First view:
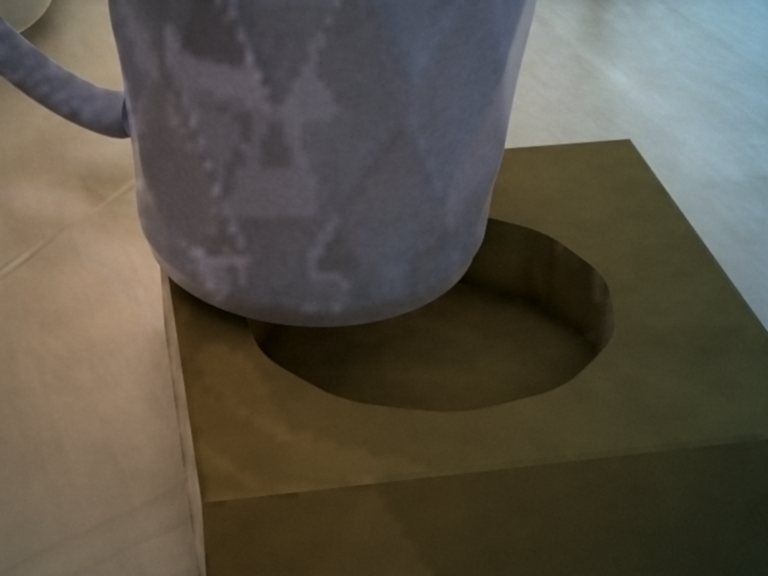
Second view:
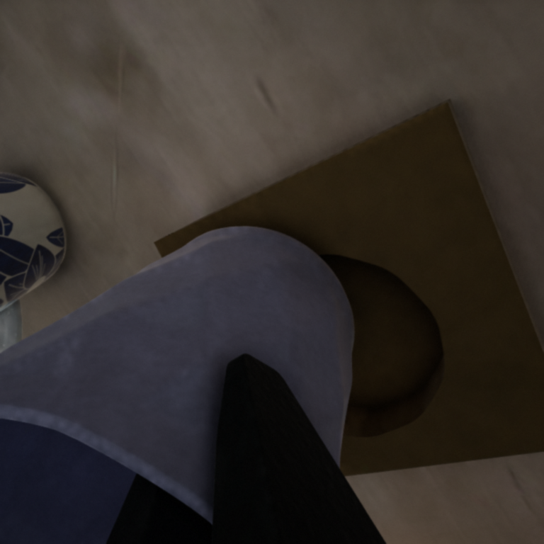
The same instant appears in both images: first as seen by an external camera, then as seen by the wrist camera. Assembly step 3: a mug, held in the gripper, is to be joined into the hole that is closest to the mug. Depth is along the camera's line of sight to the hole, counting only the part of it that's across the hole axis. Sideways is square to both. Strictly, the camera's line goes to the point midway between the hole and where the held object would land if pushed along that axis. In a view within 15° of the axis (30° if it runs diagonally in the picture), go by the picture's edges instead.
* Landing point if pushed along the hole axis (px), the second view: (262, 309)
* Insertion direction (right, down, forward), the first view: [-0.01, 0.85, 0.53]
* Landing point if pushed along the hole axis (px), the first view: (312, 249)
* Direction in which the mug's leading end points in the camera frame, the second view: [0.28, -0.41, 0.87]
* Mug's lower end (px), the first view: (312, 225)
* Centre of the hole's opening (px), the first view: (429, 300)

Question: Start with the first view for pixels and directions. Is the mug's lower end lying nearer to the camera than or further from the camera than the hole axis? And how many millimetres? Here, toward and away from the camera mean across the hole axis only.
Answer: Further, 19 mm

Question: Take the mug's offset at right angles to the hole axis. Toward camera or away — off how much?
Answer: 19 mm away from the camera.
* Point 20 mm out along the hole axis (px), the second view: (321, 382)
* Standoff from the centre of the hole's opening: 6 mm
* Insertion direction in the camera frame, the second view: [0.35, -0.35, 0.87]

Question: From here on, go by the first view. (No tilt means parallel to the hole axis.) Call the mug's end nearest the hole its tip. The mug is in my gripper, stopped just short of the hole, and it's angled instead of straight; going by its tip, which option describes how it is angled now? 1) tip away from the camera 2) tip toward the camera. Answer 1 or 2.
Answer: 1

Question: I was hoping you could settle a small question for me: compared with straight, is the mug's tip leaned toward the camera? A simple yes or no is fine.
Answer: No
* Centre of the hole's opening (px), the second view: (335, 351)

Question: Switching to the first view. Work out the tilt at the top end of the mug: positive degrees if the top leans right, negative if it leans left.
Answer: +2.9°

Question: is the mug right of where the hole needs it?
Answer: no

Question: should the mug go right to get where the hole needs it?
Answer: yes
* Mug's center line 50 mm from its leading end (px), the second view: (197, 409)
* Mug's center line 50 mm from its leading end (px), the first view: (322, 3)
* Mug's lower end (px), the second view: (256, 316)
